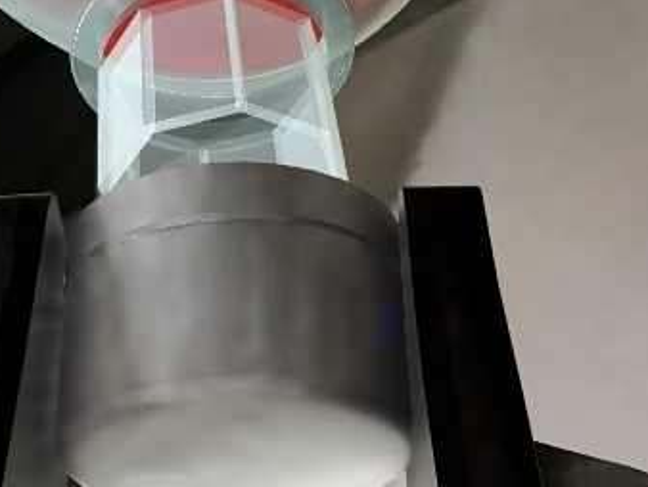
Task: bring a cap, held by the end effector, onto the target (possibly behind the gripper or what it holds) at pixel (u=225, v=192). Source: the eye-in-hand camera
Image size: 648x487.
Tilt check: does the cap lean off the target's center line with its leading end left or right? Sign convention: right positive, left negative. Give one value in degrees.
4
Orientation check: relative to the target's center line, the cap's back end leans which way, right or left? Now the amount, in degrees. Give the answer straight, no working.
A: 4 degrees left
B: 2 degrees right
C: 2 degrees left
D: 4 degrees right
A
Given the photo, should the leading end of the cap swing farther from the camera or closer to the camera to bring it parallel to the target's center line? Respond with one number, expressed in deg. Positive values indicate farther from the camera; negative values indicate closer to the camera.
9
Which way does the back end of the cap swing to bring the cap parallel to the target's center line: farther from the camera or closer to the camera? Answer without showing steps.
closer
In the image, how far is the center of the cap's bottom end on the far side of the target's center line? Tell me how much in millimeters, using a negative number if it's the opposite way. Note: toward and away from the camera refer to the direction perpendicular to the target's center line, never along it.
-3.2
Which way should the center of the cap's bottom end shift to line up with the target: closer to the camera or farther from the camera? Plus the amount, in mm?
3.2 mm farther
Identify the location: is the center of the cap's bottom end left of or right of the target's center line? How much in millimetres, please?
0.4 mm right
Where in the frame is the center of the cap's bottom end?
(234, 248)
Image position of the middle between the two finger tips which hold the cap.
(230, 258)
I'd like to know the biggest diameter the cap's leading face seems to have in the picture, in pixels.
333
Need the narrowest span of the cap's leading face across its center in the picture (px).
161
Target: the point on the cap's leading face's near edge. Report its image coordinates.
(224, 158)
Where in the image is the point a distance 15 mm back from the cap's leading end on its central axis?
(237, 405)
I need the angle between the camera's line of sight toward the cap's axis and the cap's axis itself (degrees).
62
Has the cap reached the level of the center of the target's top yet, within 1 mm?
no
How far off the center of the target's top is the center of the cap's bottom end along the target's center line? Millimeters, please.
9.7 mm
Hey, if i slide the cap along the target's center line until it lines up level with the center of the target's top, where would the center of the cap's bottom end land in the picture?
(226, 170)
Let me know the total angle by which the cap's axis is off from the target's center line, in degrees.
10
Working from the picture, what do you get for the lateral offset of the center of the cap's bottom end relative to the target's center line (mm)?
3.2
